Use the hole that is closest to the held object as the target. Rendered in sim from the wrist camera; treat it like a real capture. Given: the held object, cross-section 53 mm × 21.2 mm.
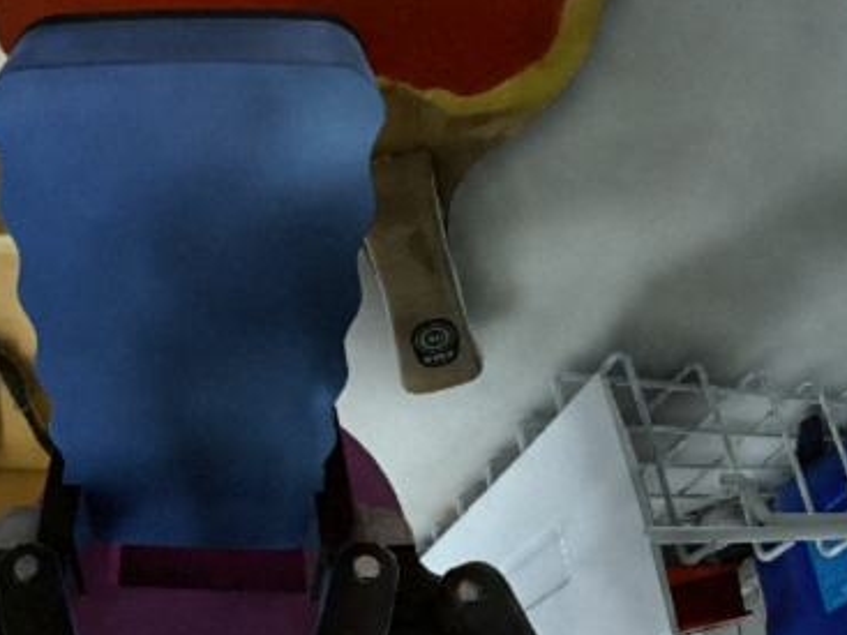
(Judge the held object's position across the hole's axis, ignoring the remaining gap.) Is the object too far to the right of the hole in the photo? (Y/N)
N
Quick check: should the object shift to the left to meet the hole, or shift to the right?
It should shift to the right.
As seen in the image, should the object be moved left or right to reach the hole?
Right
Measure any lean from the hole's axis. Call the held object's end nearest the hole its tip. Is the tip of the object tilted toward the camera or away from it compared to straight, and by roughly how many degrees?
Toward the camera, 9°
